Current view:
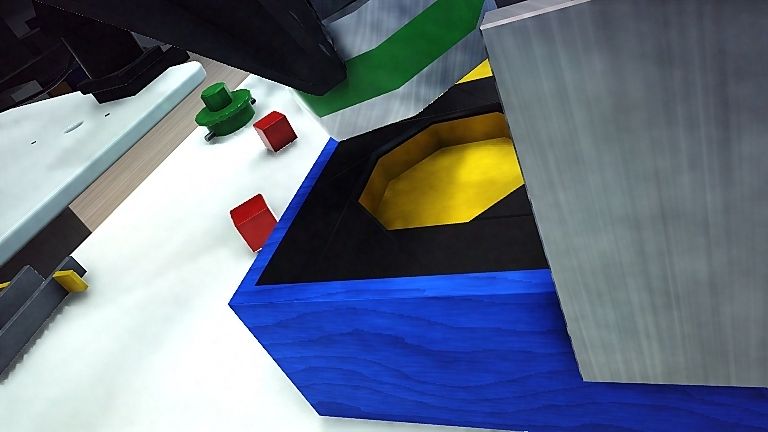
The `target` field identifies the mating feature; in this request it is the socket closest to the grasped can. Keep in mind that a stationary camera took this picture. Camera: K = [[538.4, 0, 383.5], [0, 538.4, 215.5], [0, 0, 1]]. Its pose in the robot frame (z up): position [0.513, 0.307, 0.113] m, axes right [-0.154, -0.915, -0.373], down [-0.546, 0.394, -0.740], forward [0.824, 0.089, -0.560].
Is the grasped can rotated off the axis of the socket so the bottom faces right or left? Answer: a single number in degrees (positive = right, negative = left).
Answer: 7.5

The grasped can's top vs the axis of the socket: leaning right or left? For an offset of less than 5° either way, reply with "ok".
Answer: left

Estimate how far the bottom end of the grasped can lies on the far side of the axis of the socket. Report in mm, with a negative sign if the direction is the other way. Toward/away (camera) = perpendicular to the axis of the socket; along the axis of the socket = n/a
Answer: -1

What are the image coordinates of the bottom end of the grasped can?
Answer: [402, 71]

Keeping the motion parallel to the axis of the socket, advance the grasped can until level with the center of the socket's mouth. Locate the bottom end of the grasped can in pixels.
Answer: [439, 165]

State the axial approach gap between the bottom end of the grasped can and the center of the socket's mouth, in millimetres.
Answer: 25

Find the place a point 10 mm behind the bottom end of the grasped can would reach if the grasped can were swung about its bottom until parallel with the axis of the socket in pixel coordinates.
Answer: [384, 26]

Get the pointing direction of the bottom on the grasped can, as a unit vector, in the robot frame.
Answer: [-0.02, -0.13, -0.99]

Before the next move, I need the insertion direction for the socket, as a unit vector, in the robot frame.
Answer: [0.00, 0.00, -1.00]
